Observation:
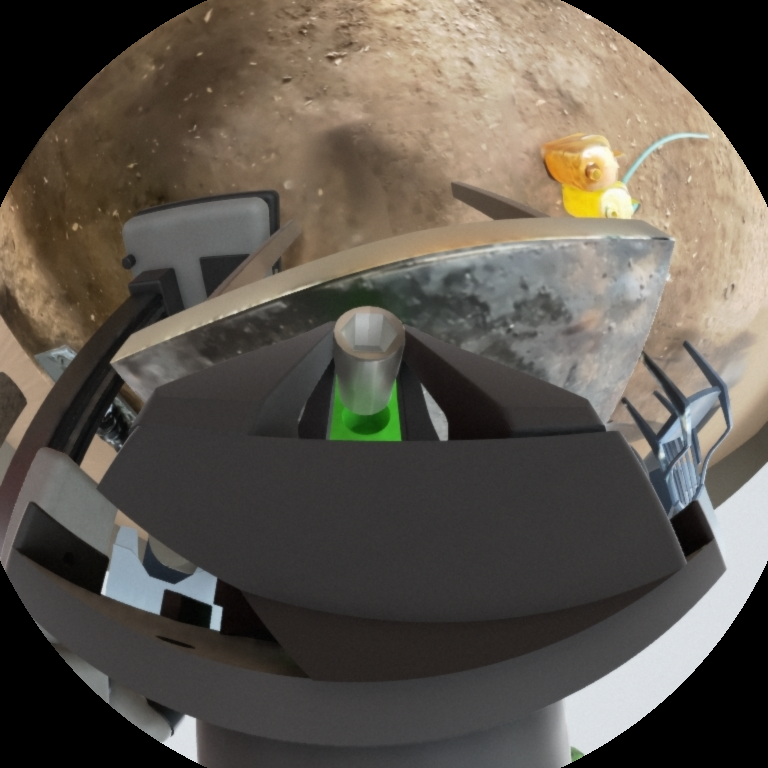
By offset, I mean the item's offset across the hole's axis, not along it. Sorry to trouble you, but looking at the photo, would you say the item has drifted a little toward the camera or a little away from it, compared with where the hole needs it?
toward
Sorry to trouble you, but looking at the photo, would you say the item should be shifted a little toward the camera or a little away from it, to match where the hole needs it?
away
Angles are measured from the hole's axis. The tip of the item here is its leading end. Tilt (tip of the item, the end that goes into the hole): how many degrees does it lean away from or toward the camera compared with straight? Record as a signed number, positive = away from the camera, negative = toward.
14°
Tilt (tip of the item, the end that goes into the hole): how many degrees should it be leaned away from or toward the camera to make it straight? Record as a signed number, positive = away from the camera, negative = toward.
-14°
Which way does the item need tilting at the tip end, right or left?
Right
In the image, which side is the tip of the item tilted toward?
Left
